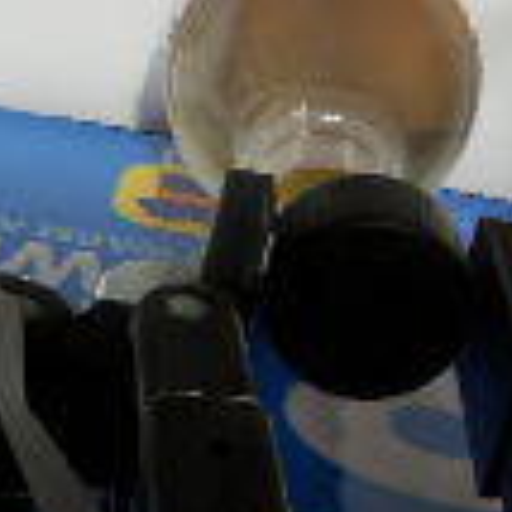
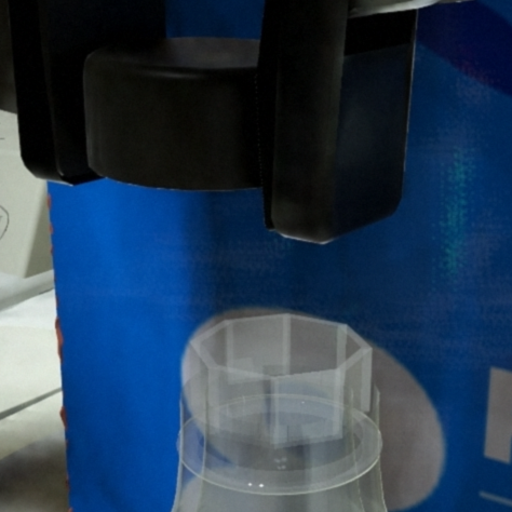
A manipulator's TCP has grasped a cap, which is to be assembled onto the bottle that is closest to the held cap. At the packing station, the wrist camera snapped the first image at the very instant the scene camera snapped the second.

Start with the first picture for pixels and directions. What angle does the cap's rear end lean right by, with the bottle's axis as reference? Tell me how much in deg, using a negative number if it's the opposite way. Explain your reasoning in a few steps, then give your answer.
Leading end at (363,267)
10 mm back along its center line: (366,301)
If it were straight, that would be at (364,301)
The difference has a component of 1.7 px right
At about 7.25 px/mm, that's 1.7 / 7.25 = 0.2 mm
Its rear end leans asin(0.2 / 10) = 1° that way, so its leading end points left
Answer: 1
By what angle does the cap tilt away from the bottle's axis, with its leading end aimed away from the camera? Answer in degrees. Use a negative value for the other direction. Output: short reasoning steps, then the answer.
Leading end at (363,267)
10 mm back along its center line: (366,301)
If it were straight, that would be at (364,301)
The difference has a component of 0.4 px closer to the camera
At about 6.45 px/mm, that's 0.4 / 6.45 = 0.1 mm
Its rear end leans asin(0.1 / 10) = 1° that way, so its leading end points farther from the camera
Answer: 1
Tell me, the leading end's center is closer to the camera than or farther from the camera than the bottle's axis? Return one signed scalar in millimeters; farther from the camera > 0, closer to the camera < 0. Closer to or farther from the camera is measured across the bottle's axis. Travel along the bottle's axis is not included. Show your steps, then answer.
The first picture: leading end at (363,267), bottle at (318,224)
The second picture: leading end at (212,161), bottle at (280,343)
Let g be the gap along the axis, d the offset away from the first picture's camera, and s the offset to the right in the first picture
s ≈ 7.0 mm
In the first picture it looks 5.8 mm out along the axis: 0.44 g + 0.9 d - 0.03 s = 5.8
In the second picture it looks 22.6 mm out along the axis: 0.92 g + 0.35 d + 0.15 s = 22.6
Solving: g = 25.7 mm, d = -5.9 mm
Answer: -5.9
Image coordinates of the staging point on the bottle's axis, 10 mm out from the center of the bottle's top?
(317,252)
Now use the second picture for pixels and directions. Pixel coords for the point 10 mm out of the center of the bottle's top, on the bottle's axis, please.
(281,274)
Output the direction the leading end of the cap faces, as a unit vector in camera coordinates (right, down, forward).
[-0.03, 0.92, 0.38]
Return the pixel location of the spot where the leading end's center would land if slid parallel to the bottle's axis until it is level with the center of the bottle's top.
(215,350)
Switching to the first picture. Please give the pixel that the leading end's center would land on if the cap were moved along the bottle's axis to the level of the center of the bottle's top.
(361,192)
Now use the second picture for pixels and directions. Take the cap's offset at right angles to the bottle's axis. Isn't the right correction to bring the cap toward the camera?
No
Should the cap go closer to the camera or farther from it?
Farther
